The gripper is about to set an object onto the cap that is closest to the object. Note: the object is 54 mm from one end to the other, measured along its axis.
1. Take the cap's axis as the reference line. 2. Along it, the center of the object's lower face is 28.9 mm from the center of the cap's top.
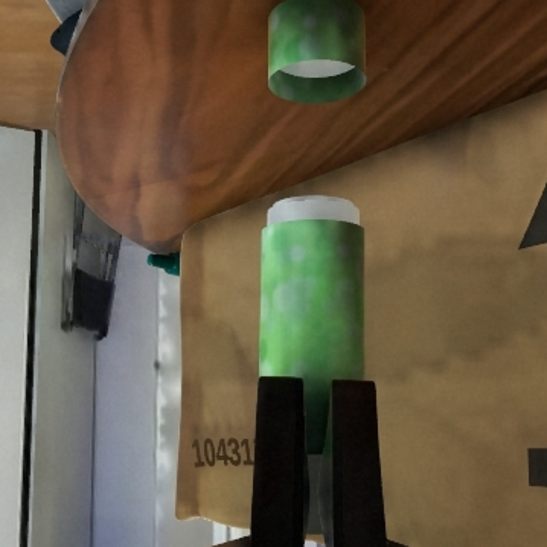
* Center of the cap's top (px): (317, 59)
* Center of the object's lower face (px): (313, 206)
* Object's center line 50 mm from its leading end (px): (313, 498)
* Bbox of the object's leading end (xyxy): [267, 193, 358, 217]
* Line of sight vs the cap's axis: 63°
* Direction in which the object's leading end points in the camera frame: [0.01, -0.98, 0.17]
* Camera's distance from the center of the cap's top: 15.0 cm
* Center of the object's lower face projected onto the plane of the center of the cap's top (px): (311, 54)

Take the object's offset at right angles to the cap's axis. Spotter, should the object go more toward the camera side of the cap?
No
